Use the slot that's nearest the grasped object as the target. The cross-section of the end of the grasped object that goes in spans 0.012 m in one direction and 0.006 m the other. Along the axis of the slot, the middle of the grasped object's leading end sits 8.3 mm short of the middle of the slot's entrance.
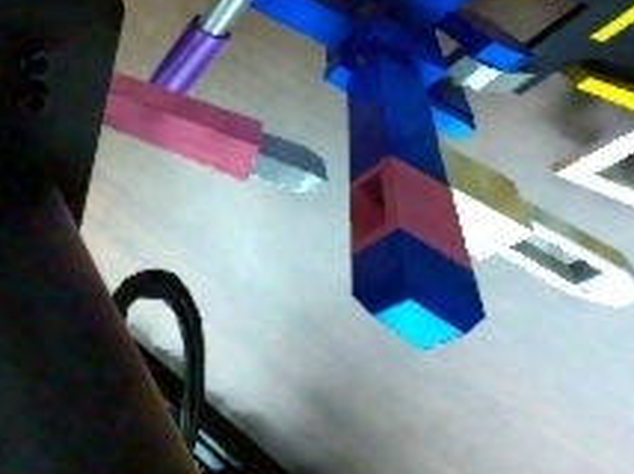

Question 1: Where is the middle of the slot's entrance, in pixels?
(371, 204)
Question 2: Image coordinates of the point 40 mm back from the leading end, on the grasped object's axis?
(139, 108)
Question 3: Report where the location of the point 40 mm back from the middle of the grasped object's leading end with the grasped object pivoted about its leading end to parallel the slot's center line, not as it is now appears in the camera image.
(155, 75)
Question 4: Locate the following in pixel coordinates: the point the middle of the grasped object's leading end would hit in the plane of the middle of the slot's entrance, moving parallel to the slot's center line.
(364, 202)
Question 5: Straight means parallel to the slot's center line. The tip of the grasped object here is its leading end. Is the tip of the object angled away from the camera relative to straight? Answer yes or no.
no
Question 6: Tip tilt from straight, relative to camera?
6.5° toward the camera.
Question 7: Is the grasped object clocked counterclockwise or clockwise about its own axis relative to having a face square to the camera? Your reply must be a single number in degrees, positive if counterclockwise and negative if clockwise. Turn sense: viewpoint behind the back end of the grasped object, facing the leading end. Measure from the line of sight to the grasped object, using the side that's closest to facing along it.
-25.8
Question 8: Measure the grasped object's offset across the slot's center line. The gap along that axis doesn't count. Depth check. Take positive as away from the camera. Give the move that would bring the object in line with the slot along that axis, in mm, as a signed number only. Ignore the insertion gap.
-2.6
